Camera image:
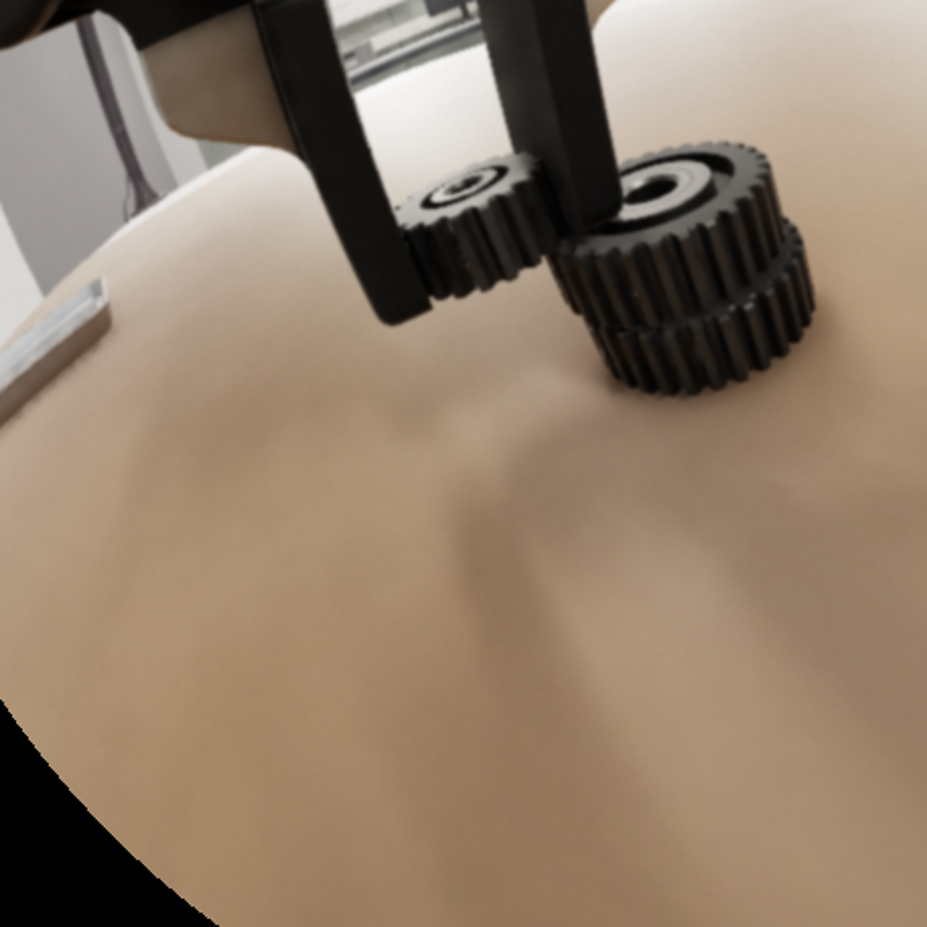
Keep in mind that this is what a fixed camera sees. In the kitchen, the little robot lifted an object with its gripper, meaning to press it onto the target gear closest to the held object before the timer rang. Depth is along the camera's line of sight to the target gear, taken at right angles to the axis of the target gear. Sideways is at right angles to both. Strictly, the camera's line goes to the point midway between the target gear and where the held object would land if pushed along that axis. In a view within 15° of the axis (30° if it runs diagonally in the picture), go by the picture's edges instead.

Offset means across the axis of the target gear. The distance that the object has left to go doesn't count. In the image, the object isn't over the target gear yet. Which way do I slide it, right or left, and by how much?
Right, 22.5 mm

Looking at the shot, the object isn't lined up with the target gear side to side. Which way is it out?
Left
